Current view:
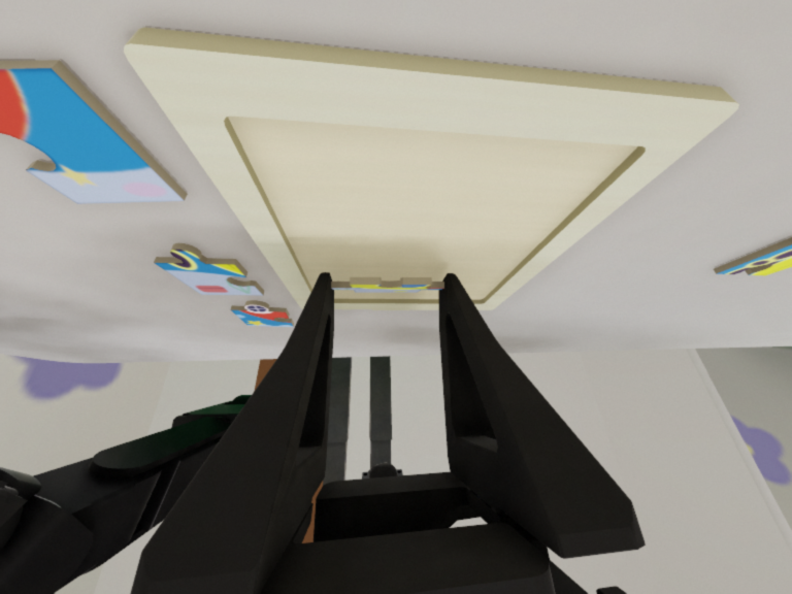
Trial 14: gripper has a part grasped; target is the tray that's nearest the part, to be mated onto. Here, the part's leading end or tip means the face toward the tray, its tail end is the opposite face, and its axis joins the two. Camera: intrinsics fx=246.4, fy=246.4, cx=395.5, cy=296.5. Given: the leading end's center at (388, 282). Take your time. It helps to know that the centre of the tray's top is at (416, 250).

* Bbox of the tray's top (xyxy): [220, 104, 647, 299]
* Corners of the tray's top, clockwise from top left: (220, 104), (647, 138), (482, 299), (316, 298)
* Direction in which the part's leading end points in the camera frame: [-0.01, -1.00, 0.08]
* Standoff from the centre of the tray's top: 0.0054 m
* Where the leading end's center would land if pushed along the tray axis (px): (388, 271)

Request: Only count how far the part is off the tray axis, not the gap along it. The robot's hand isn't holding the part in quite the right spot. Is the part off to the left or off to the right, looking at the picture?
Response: It's off to the left.

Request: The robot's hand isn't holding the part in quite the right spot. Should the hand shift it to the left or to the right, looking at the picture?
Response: It should shift it to the right.

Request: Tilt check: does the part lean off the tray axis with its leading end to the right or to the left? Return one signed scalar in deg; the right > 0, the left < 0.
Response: +2

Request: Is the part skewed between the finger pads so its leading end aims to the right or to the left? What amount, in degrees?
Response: Can't tell exactly from this view: probably between 32° left and 7° right. I'd look again from closer, or from another side.

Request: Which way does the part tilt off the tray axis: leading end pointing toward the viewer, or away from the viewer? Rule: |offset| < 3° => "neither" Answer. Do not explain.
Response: Toward

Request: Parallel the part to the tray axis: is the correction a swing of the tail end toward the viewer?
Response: Yes

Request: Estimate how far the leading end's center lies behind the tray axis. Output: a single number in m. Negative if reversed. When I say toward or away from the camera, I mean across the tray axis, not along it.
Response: +0.0141

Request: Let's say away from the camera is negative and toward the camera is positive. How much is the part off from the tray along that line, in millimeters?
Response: -14.1 mm
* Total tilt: 20°
